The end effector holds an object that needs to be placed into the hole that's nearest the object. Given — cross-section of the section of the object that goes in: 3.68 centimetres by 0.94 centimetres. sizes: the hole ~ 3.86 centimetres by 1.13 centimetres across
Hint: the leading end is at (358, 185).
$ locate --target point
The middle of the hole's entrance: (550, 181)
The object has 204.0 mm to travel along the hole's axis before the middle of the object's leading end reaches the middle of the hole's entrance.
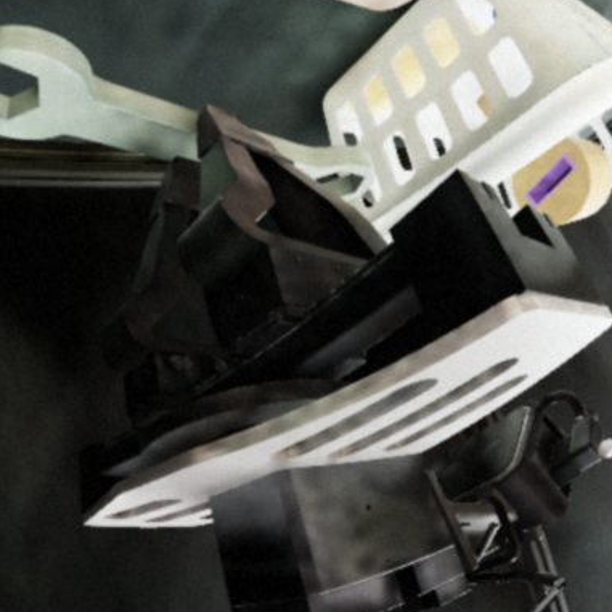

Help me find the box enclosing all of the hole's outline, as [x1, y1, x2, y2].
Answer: [528, 157, 572, 204]

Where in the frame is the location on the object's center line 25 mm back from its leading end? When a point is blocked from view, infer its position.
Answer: (319, 174)

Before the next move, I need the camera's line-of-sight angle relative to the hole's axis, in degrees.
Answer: 22.8

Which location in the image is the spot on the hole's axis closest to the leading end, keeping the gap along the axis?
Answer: (365, 194)

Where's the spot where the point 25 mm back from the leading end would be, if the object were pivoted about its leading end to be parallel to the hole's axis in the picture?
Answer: (316, 186)

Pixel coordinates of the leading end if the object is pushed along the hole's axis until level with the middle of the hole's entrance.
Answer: (545, 176)

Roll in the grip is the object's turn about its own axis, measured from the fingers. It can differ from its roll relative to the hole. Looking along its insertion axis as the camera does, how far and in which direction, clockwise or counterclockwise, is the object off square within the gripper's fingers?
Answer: It's 13.7° clockwise off square in the fingers.

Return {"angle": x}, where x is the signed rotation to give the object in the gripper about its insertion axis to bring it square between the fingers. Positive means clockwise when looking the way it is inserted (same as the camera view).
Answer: {"angle": -13.7}

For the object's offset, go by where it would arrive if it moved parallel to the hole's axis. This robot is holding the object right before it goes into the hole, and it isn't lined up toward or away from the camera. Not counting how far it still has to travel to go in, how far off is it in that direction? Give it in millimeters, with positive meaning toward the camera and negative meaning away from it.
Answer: -4 mm

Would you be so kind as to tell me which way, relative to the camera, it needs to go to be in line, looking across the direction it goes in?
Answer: Toward the camera

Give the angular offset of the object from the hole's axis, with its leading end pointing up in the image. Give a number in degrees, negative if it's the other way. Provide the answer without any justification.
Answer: -10.7

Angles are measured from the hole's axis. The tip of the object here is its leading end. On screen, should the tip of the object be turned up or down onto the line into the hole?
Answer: up

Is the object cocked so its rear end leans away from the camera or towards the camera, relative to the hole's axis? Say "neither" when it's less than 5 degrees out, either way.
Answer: neither

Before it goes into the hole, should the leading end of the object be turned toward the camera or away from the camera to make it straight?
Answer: toward

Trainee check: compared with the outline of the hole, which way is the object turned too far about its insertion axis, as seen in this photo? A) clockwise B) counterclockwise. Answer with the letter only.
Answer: A
